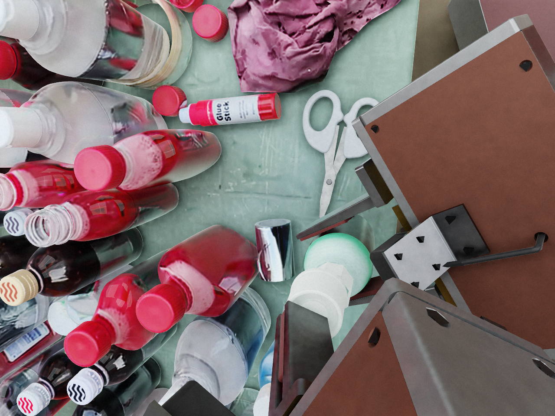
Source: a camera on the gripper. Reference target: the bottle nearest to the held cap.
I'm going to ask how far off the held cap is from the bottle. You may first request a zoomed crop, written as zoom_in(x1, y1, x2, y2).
zoom_in(270, 240, 370, 340)
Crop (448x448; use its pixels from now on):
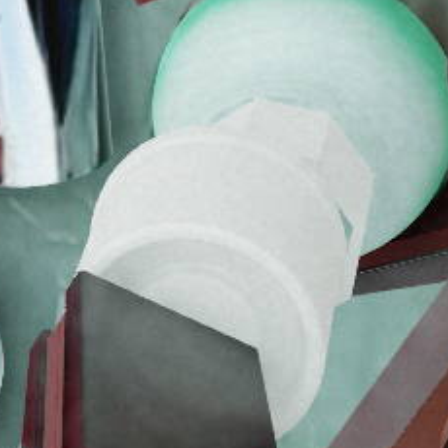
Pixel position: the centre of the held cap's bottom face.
(219,237)
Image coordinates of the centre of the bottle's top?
(262,238)
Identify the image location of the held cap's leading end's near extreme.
(256,128)
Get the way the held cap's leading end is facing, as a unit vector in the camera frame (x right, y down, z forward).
[0.22, -0.26, 0.94]
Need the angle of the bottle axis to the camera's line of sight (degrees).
25°
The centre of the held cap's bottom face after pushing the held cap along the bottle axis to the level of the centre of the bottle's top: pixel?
(223,226)
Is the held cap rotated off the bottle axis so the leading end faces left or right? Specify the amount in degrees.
left, 3°
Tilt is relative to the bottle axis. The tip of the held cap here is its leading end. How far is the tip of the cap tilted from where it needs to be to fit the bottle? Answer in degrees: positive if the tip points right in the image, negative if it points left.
-3°
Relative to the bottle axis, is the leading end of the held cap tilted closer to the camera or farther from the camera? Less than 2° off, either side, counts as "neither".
closer
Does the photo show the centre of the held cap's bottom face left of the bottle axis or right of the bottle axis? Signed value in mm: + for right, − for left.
-5
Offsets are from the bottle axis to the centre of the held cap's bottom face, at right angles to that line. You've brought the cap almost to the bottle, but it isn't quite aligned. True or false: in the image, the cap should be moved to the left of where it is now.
False
